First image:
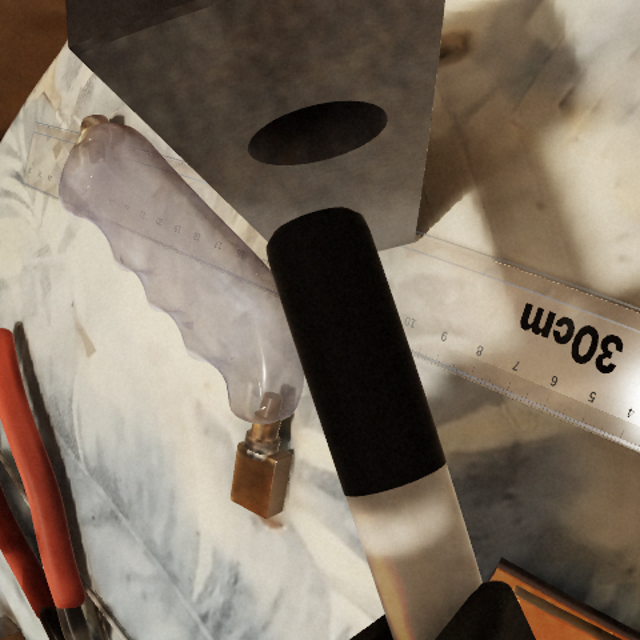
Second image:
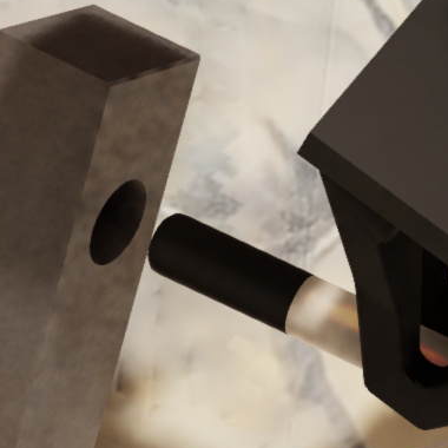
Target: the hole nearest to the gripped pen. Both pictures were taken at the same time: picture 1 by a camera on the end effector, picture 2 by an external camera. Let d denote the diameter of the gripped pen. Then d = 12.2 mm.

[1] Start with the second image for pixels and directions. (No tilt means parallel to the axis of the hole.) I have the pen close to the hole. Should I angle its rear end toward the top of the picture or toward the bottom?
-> Bottom
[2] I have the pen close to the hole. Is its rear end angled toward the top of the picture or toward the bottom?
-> Top
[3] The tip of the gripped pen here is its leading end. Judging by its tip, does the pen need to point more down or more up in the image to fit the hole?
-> up
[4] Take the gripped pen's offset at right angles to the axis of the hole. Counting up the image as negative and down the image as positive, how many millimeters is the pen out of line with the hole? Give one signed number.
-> -0.8 mm
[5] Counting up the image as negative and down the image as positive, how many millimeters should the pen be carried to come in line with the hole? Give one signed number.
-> +0.8 mm
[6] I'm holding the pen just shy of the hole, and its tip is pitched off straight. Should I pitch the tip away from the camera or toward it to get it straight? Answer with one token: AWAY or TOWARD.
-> AWAY
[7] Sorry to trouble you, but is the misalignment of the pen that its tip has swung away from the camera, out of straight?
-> No
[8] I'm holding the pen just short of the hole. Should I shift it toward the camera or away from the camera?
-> I should shift it away from the camera.
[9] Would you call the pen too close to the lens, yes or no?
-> Yes
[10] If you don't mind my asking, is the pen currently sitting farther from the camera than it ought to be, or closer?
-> closer
